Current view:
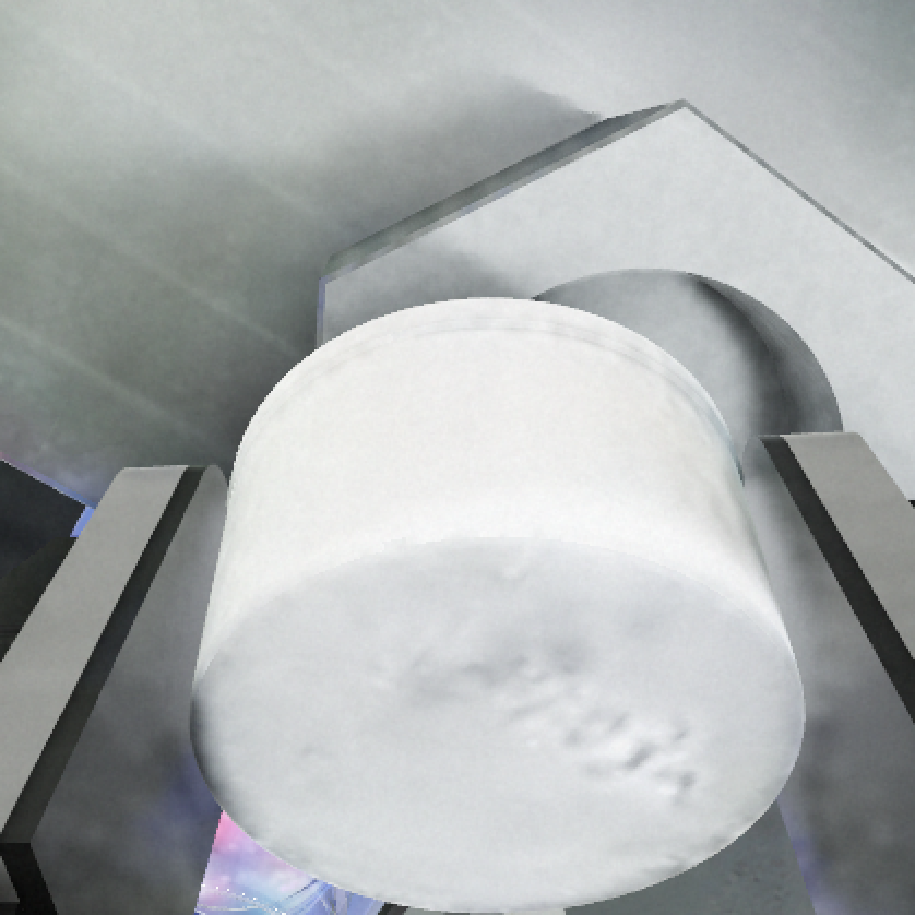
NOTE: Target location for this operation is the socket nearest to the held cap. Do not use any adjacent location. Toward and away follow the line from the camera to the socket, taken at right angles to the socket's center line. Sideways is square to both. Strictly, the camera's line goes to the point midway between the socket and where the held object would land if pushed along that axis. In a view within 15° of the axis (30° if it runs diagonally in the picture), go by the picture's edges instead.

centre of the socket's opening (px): (629, 490)
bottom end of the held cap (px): (480, 518)
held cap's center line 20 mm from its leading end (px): (490, 718)
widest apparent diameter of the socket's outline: 444 px
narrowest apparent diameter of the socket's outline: 406 px
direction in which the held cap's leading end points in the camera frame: [0.04, -0.62, 0.78]
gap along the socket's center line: 14.4 mm
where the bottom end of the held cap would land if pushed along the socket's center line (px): (464, 469)

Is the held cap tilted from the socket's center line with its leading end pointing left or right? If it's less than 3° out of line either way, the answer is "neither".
right

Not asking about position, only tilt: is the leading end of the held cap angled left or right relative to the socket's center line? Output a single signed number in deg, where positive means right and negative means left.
14.3

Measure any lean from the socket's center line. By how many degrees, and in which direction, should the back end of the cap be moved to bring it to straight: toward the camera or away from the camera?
17.6°, toward the camera

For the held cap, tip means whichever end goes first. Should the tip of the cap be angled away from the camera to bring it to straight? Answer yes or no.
yes

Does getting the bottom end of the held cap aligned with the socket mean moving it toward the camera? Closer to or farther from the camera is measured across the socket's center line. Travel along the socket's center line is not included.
no
